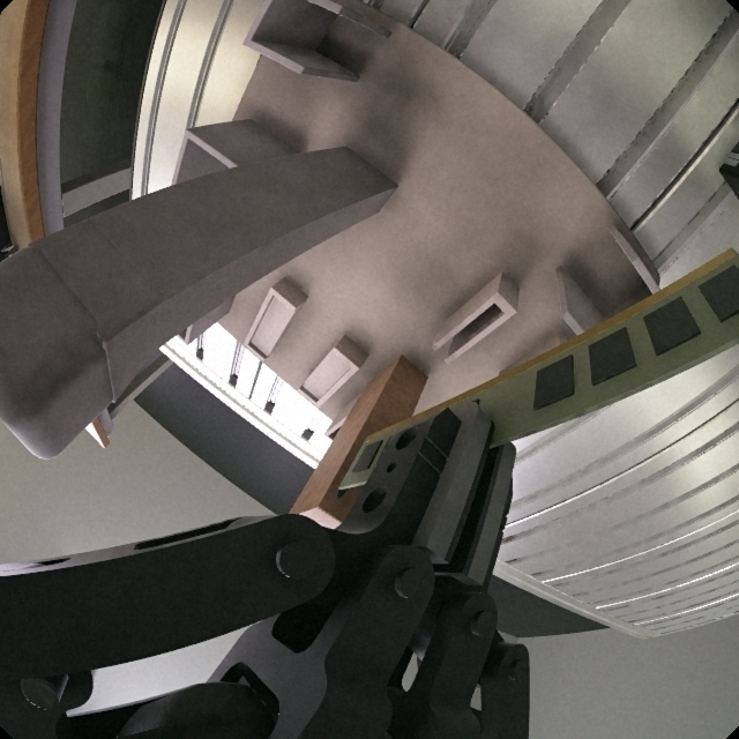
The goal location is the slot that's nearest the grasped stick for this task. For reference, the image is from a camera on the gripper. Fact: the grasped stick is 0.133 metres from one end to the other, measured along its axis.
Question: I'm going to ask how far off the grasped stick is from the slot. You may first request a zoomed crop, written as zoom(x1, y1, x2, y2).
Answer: zoom(240, 350, 550, 660)
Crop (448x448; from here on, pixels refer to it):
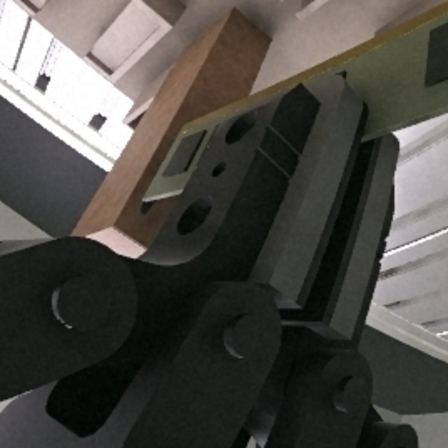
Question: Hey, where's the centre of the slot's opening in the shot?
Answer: (162,175)
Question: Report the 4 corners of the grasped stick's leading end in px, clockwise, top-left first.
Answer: (183,125), (186,128), (146,201), (141,198)
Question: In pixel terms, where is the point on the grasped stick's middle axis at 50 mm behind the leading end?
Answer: (309,109)
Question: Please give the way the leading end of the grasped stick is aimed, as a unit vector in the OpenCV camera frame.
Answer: [-0.57, 0.39, 0.72]
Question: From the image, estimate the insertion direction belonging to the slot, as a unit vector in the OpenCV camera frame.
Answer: [-0.53, 0.48, 0.70]
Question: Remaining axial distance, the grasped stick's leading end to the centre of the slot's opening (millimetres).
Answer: 8 mm
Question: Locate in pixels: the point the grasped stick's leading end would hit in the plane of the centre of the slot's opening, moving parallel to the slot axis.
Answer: (150,170)
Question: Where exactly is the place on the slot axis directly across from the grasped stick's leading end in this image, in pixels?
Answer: (178,168)
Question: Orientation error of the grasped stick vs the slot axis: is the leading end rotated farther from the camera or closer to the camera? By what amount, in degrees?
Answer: Closer, 0.1°
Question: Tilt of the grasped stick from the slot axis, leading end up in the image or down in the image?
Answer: Up
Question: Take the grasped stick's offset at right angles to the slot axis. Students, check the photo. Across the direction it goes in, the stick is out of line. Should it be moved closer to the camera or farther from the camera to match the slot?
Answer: Farther
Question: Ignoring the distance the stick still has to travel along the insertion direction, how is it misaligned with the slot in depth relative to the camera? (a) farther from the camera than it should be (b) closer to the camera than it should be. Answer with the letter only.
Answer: b
